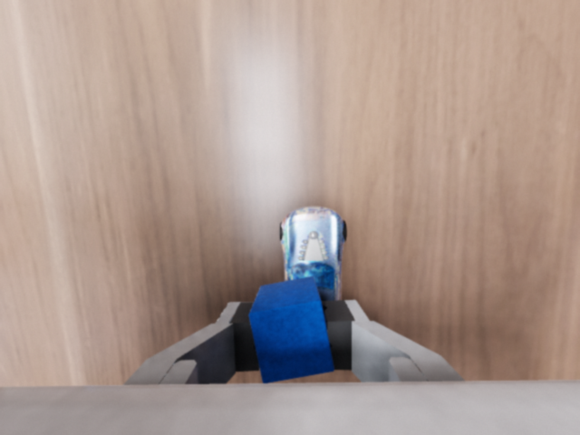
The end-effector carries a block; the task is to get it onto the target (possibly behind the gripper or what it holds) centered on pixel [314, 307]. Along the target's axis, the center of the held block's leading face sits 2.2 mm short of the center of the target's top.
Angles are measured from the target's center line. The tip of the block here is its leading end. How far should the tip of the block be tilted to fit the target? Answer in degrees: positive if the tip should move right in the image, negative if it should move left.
+3°
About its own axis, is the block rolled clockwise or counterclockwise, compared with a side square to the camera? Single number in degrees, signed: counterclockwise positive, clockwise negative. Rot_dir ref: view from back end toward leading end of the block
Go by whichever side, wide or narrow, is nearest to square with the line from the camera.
11
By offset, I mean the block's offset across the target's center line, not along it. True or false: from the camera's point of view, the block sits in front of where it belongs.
True
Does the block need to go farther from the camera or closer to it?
Farther from the camera, by 1.6 mm.
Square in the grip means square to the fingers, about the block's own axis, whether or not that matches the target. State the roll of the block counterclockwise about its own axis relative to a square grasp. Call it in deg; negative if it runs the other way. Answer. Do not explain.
10
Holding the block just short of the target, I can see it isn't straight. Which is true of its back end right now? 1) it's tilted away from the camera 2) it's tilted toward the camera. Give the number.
2
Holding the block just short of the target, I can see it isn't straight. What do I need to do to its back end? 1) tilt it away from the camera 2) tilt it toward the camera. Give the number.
1
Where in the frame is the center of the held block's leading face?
(291,306)
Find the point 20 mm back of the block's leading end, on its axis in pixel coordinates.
(291,334)
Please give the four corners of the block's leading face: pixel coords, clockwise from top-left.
(260,285), (313,275), (323,327), (270,337)
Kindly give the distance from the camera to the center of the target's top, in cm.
10.2 cm
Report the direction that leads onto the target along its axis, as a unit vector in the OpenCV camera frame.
[0.07, -0.11, 0.99]
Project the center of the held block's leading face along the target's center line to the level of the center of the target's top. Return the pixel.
(292,303)
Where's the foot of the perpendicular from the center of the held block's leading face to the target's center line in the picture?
(314,310)
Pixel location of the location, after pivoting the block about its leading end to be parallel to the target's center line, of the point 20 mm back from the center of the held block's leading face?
(288,337)
